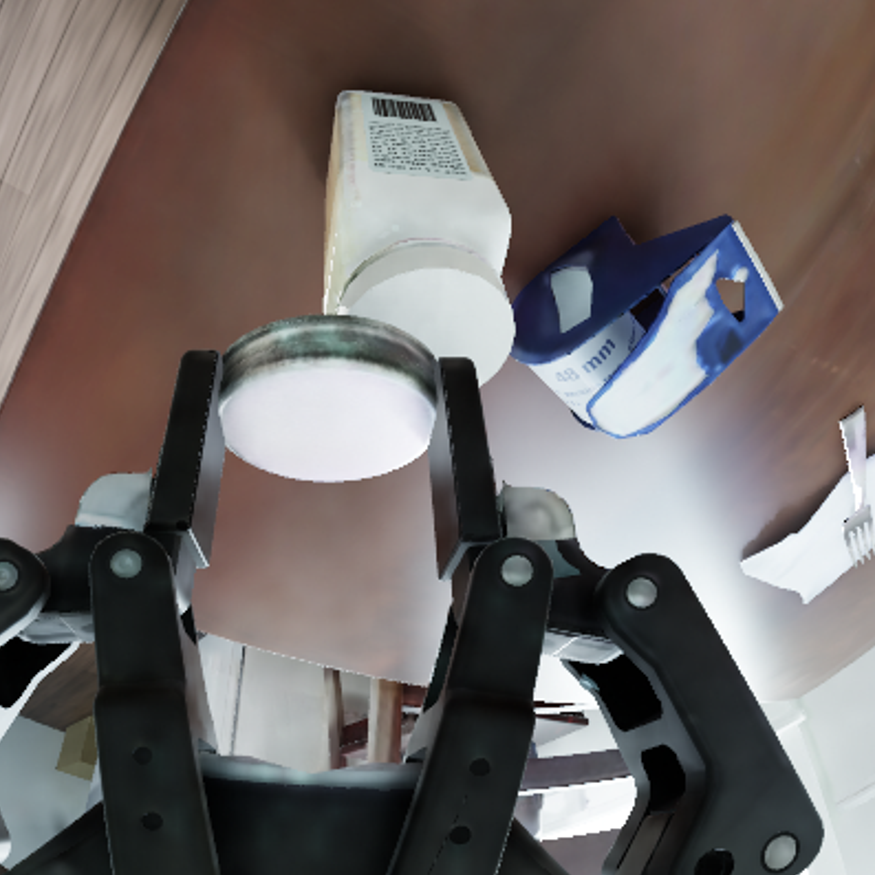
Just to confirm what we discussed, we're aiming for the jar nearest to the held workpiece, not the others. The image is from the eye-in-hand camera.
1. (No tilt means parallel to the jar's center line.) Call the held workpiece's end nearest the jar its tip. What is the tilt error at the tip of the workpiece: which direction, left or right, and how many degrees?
Right, 2.1°
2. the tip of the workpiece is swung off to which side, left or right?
right
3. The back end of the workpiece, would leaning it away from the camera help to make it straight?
No
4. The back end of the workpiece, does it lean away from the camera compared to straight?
Yes
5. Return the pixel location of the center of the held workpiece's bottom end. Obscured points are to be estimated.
x=328, y=386
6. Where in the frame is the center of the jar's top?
x=427, y=342
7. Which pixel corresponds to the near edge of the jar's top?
x=423, y=268
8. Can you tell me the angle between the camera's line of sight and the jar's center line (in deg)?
40.1
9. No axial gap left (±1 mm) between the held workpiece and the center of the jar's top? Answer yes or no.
no
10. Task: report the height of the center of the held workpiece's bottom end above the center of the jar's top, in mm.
13.5
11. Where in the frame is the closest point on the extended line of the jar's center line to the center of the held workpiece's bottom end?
x=434, y=384
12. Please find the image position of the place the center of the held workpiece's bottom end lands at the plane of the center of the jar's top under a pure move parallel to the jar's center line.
x=328, y=343
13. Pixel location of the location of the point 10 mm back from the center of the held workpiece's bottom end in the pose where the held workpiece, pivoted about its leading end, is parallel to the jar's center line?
x=328, y=421
